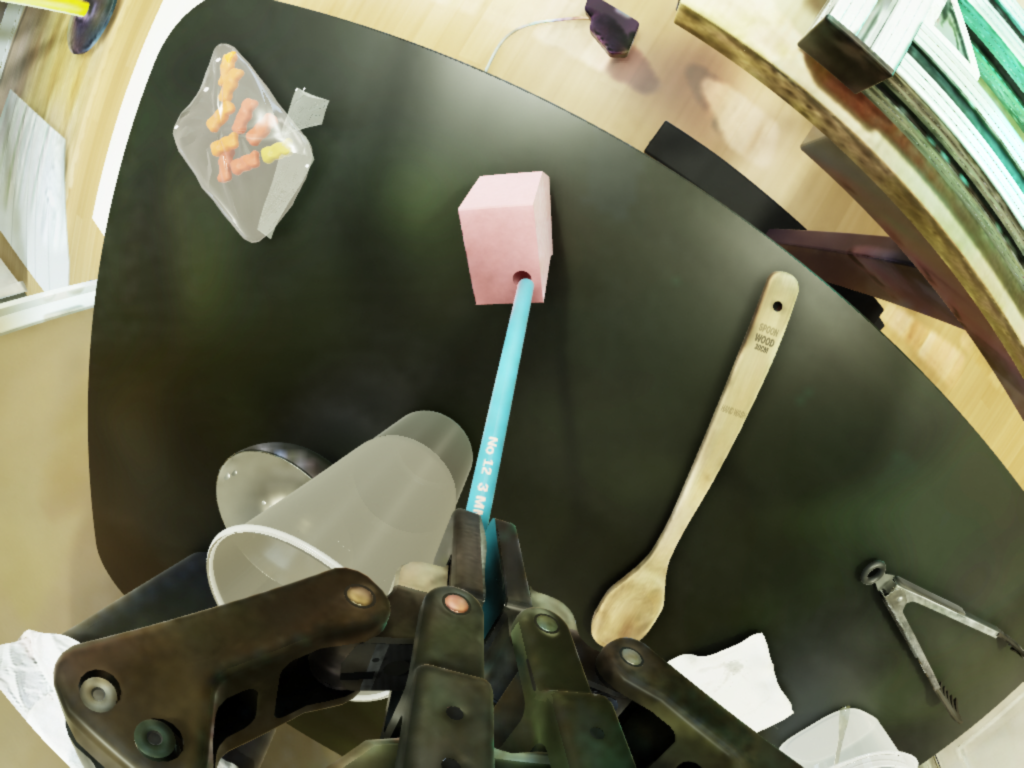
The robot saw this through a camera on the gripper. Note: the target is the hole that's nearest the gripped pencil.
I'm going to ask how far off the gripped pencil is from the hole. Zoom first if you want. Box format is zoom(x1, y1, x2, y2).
zoom(470, 240, 570, 340)
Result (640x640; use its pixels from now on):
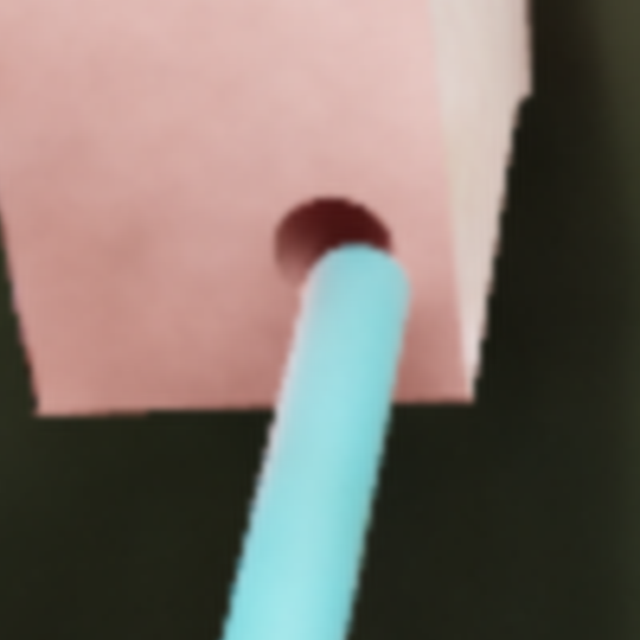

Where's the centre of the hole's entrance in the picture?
[333, 250]

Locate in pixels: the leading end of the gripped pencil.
[361, 281]

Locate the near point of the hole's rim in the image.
[345, 199]

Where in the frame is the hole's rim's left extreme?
[274, 237]

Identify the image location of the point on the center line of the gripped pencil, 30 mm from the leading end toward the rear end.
[302, 555]

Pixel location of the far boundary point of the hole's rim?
[321, 301]

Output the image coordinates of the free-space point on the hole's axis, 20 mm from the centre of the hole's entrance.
[298, 394]

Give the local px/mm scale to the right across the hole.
14.0

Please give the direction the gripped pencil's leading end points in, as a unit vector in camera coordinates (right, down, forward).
[0.15, -0.73, 0.67]

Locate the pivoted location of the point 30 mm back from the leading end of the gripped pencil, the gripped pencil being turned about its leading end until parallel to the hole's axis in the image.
[309, 513]

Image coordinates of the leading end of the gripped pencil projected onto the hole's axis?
[326, 279]

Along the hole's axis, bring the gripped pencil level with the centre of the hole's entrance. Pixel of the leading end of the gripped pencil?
[367, 251]

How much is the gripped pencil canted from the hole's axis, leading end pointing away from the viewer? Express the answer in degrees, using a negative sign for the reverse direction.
-6

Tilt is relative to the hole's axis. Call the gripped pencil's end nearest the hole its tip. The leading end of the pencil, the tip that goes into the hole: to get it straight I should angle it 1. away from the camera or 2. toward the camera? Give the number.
1
